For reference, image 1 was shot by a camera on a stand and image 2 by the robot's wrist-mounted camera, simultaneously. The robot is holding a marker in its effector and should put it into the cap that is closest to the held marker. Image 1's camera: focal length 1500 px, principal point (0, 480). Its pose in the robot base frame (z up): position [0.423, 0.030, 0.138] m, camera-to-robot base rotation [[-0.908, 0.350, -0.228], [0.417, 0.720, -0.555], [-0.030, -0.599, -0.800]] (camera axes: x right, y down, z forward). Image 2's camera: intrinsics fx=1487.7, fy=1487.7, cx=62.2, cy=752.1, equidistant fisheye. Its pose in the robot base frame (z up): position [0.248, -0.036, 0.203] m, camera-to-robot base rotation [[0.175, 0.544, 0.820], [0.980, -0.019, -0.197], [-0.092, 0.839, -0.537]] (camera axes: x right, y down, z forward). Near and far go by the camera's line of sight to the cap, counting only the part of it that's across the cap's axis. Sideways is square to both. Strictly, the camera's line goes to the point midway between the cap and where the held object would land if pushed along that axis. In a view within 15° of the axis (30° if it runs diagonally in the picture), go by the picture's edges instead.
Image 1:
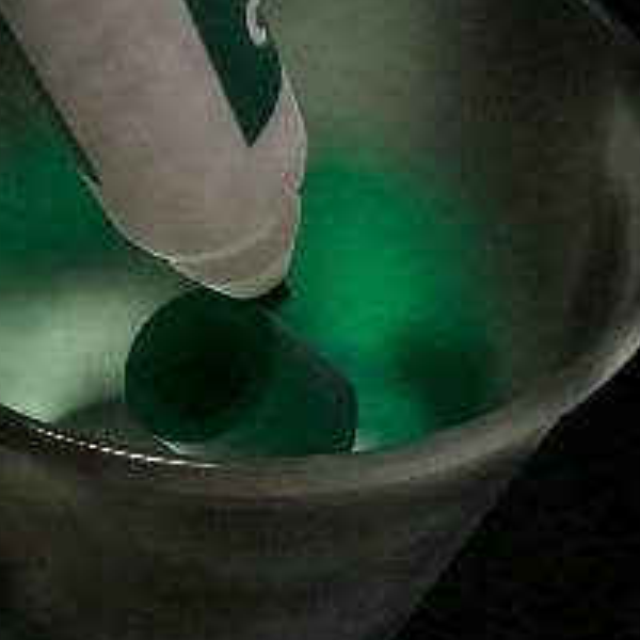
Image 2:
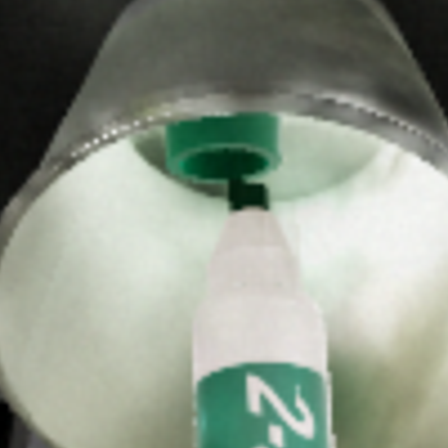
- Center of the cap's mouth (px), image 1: (196, 363)
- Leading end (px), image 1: (263, 296)
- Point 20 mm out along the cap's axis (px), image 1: (96, 281)
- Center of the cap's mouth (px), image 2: (224, 164)
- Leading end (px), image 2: (243, 180)
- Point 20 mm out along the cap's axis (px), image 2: (231, 298)
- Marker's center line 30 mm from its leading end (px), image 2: (256, 383)
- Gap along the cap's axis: 6.1 mm
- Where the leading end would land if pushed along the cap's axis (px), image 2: (241, 138)
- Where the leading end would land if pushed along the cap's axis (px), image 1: (289, 321)

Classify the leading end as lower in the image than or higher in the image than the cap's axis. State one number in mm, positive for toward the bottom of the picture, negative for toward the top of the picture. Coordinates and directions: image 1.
-8.8

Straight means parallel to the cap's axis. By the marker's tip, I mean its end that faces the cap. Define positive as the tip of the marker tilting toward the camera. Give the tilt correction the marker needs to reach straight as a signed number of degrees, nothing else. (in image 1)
2.9

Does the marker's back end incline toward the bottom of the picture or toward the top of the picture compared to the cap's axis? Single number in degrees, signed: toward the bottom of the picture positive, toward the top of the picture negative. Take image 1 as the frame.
-10.1

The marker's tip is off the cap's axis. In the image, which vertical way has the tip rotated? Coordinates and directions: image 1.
Down

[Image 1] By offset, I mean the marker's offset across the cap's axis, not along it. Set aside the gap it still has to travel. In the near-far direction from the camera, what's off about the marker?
It's too near the camera.

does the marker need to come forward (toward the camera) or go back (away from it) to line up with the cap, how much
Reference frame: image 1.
back, 4.6 mm

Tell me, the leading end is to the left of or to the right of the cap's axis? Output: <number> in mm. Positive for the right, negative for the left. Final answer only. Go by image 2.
2.5

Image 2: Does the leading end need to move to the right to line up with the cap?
No
